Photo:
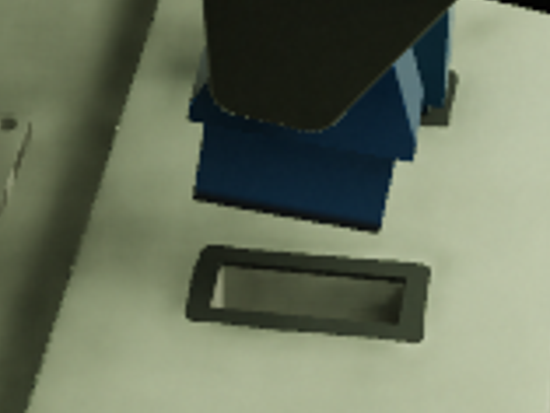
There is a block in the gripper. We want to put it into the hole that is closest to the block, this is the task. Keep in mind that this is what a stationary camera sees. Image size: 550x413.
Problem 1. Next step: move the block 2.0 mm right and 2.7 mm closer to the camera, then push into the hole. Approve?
Not yet. That move goes the wrong way. Tilt the block's back end 8° left, pivoting on its leading end. Move the block 2.0 mm right and 2.7 mm farther from the camera. Then push it straight in.

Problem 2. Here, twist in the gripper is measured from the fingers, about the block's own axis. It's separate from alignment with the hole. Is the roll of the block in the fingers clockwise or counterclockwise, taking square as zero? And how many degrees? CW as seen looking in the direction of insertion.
counterclockwise, 1°

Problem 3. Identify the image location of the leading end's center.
x=289, y=196

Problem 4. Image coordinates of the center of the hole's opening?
x=308, y=292

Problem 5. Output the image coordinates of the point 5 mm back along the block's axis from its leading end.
x=297, y=156

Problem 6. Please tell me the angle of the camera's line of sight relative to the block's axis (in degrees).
52°

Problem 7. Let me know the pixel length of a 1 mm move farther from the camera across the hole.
6.4

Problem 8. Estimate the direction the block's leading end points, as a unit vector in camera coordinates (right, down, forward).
[-0.20, 0.75, 0.63]

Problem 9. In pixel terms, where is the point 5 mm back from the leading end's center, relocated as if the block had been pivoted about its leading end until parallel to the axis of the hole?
x=290, y=155

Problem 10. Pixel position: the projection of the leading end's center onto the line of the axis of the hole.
x=310, y=179

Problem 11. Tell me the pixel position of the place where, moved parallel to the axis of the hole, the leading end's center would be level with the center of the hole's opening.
x=289, y=309
